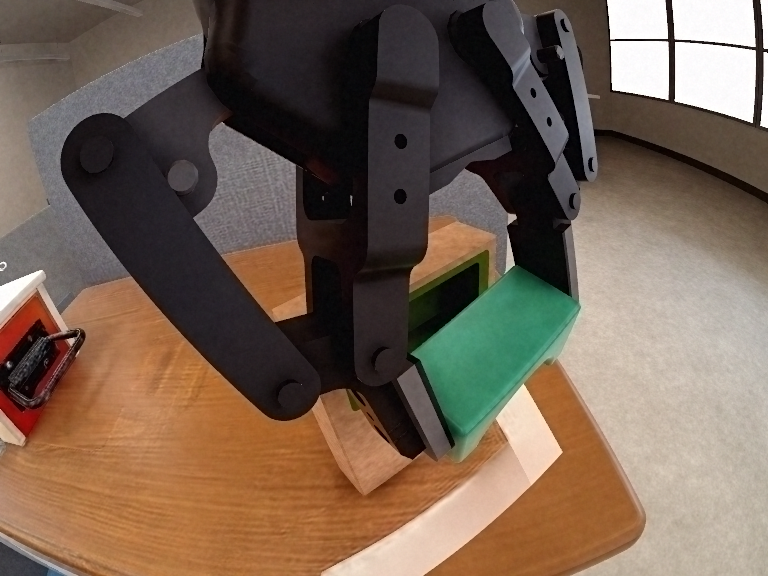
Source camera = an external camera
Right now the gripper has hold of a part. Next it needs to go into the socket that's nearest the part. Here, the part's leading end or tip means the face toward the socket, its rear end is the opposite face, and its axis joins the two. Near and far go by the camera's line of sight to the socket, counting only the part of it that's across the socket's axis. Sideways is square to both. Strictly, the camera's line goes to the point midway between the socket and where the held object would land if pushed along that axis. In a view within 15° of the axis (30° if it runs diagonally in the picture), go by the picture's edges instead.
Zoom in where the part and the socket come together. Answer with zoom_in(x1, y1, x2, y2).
zoom_in(300, 160, 590, 450)
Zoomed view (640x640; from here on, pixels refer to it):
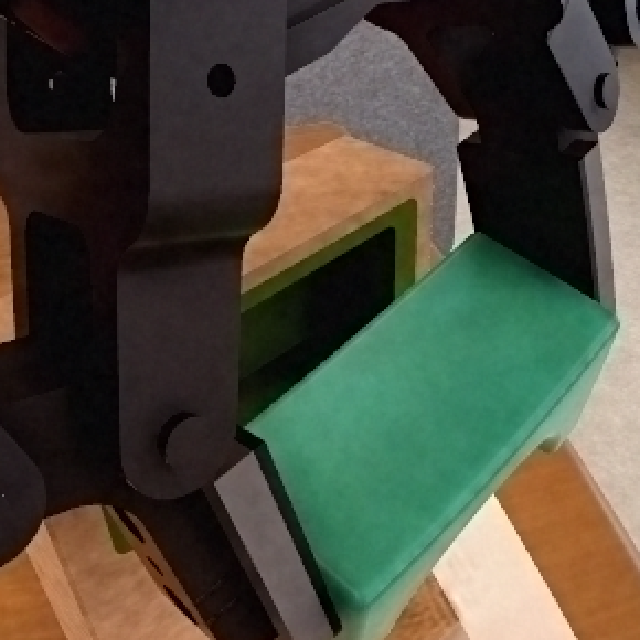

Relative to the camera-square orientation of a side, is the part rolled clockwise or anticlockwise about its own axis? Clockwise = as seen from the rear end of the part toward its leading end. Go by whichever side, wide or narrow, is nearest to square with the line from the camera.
clockwise

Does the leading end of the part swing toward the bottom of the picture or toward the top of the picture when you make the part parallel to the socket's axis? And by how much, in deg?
down, 5°

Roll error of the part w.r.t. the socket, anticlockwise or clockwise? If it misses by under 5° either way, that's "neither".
anticlockwise

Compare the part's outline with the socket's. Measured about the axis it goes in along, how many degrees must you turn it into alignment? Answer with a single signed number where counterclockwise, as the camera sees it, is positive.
-9 degrees

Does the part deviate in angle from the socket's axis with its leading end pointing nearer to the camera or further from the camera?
nearer

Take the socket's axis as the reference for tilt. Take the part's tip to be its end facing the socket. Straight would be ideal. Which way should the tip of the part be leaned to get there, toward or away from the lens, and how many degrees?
Away from the lens, 9°

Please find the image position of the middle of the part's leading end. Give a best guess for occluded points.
(350,388)

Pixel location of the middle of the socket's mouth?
(277,371)

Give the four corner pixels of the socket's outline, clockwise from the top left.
(110,388), (395,222), (392,357), (145,527)

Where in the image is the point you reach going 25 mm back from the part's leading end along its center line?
(475,483)

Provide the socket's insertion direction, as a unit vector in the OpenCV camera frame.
[-0.60, -0.37, 0.71]

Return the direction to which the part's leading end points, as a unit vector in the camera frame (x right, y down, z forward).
[-0.64, -0.50, 0.59]

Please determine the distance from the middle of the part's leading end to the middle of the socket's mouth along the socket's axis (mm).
14.8 mm

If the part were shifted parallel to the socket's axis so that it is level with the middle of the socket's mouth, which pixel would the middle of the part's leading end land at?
(286,348)
